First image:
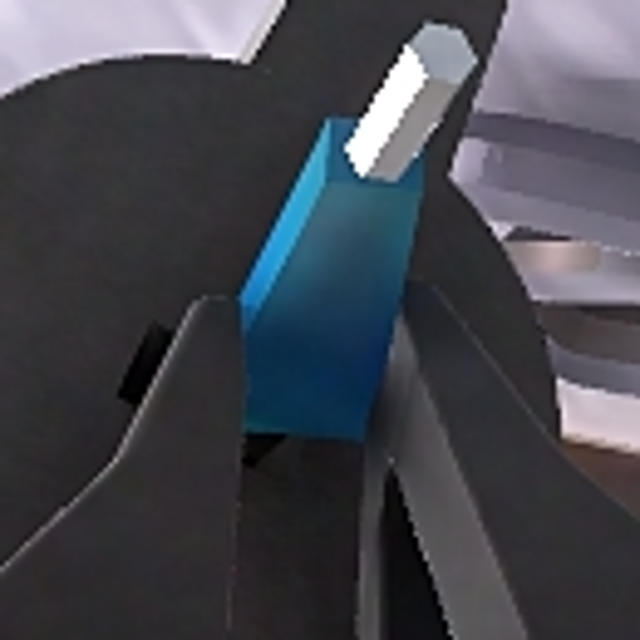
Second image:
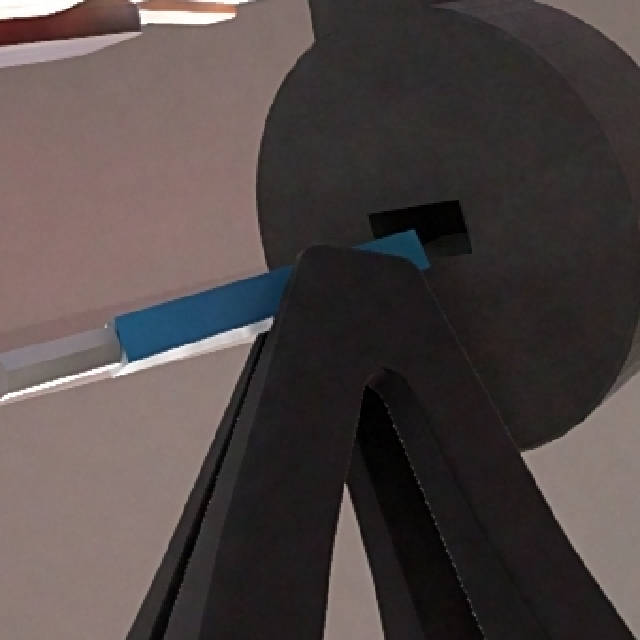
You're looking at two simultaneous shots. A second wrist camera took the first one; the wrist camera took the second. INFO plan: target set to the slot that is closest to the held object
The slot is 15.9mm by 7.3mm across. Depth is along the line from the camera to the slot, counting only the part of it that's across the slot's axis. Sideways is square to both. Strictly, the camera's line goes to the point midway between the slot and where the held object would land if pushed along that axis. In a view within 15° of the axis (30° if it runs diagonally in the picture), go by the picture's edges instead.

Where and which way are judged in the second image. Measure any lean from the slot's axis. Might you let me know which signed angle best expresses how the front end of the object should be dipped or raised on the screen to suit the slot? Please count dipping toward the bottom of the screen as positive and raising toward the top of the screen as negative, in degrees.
-6°
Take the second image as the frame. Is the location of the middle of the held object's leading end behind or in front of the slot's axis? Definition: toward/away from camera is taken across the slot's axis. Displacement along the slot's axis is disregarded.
in front
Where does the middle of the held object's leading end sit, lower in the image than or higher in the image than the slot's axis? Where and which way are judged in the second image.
lower
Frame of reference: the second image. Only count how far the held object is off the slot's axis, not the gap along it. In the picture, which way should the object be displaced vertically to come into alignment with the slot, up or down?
Up
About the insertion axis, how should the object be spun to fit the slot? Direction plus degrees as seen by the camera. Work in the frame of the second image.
CW 17°
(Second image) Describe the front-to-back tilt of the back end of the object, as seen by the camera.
Leaning away from the camera
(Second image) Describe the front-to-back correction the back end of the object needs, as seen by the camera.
Leaning toward the camera
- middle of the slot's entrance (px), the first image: [219, 403]
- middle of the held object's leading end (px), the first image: [286, 409]
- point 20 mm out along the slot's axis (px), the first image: [298, 329]
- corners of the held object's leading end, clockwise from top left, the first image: [204, 369], [372, 393], [368, 448], [199, 425]
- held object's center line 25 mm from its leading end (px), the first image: [343, 260]
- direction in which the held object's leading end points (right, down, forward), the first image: [-0.21, 0.43, 0.88]
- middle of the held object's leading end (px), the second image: [399, 263]
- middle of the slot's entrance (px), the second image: [418, 232]
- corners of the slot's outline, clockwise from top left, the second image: [367, 213], [459, 199], [473, 253], [380, 264]
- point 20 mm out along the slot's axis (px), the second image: [325, 273]
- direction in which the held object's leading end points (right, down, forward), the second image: [0.80, -0.10, 0.60]
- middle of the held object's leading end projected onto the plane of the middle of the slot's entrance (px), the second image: [442, 243]
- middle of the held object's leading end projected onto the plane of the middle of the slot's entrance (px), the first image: [248, 442]
